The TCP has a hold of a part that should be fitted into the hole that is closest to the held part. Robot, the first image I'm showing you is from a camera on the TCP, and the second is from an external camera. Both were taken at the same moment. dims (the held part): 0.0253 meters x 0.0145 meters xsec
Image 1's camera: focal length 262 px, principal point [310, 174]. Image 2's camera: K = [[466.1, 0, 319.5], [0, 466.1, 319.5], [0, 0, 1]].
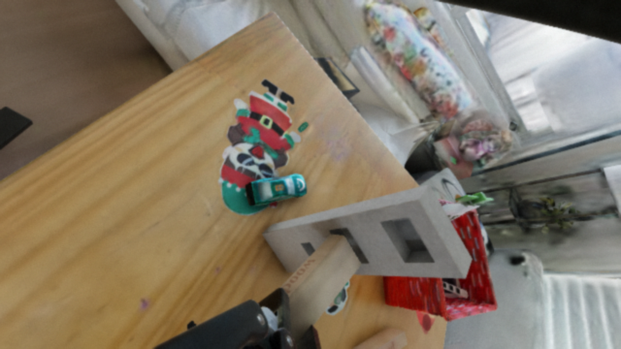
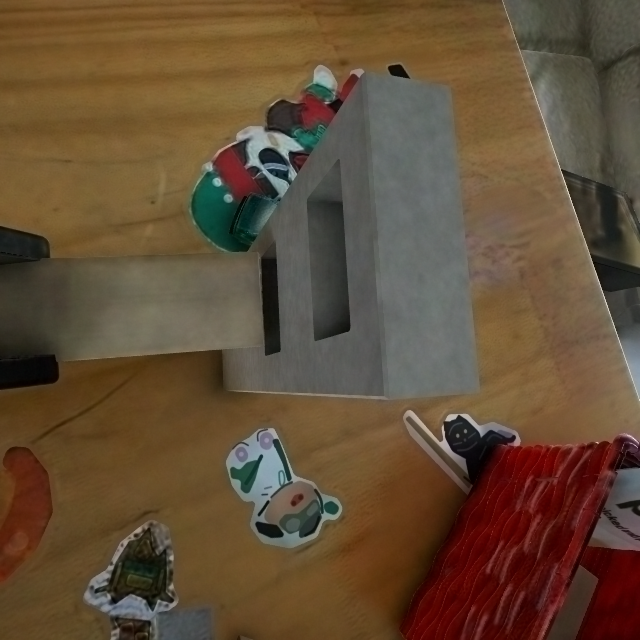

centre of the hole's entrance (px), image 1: [348, 246]
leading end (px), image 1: [346, 248]
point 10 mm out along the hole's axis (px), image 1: [340, 255]
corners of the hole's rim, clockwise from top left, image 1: [328, 230], [346, 227], [369, 263], [349, 263]
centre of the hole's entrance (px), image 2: [270, 300]
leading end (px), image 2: [259, 300]
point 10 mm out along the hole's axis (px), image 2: [234, 300]
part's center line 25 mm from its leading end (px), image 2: [166, 305]
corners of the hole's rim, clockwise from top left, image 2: [275, 238], [280, 351], [265, 356], [261, 257]
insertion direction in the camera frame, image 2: [0.95, -0.01, 0.33]
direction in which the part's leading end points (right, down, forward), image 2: [0.97, -0.06, 0.21]
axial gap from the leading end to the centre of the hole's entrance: 2.9 mm
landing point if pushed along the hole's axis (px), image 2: [270, 300]
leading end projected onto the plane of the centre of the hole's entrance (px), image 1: [348, 246]

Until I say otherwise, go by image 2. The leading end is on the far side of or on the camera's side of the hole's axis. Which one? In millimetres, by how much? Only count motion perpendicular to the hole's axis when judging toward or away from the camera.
0.1 mm to the far side

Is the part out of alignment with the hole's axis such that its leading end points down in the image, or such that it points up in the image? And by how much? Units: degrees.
3.3 degrees up

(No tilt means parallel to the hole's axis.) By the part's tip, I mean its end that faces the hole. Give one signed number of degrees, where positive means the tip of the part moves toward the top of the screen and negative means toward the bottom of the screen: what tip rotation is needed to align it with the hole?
-3.3

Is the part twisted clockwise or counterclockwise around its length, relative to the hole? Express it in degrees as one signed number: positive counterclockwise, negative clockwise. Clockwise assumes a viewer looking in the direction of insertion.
-5.9

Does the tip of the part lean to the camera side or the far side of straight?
It leans to the camera side, by 6.6°.

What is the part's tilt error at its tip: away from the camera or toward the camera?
The tip is off by 6.6° toward the camera.

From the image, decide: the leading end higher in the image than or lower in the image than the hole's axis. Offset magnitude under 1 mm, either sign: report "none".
none

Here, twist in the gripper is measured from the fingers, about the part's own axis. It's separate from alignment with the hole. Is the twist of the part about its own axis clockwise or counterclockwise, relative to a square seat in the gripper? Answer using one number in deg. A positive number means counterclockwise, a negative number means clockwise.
-4.2

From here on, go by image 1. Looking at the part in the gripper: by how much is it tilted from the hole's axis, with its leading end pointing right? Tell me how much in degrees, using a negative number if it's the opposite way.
1.6
